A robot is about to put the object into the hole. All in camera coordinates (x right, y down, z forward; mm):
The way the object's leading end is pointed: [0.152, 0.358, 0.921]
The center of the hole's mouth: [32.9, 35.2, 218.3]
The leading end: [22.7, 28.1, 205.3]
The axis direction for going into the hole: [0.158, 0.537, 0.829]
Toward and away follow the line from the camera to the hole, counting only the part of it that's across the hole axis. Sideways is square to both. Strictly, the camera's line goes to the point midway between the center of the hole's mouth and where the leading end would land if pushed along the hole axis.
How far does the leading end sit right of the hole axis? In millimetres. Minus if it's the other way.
-7.7

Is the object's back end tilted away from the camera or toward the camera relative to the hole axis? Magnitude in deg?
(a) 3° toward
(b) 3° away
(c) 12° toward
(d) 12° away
c

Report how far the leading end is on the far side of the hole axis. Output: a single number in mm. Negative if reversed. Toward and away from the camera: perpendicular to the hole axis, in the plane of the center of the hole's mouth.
-0.8
